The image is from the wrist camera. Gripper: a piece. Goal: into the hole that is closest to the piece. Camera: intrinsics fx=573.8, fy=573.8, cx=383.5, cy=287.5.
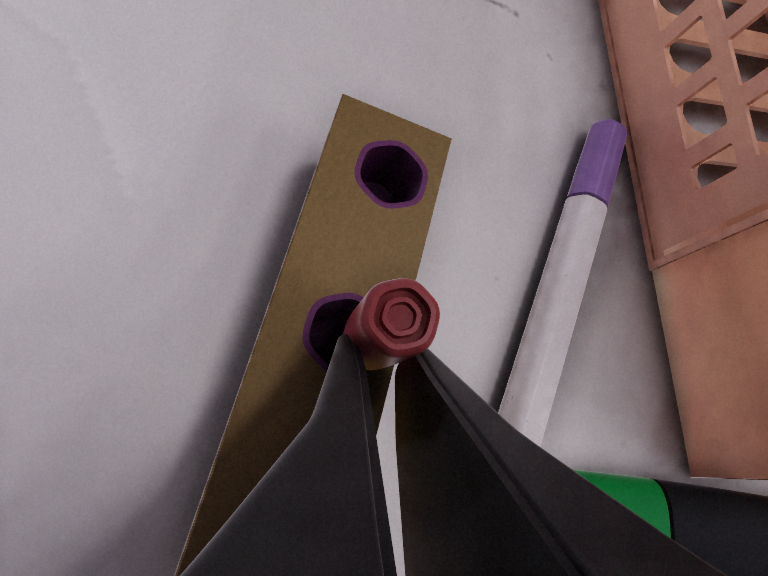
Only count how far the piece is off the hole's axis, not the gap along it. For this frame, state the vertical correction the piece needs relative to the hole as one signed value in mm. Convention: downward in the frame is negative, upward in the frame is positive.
+1.1 mm
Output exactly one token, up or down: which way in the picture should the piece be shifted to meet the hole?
up
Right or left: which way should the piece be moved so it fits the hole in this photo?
left
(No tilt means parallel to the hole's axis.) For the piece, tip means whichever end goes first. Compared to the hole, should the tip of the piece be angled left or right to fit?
Left.
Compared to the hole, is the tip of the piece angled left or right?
Right.
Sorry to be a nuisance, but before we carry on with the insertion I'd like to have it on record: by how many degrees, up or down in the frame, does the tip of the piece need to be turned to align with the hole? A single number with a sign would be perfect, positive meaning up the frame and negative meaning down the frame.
-6°
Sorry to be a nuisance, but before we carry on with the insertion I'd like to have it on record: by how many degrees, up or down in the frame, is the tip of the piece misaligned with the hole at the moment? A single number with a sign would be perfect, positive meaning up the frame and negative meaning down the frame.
+6°
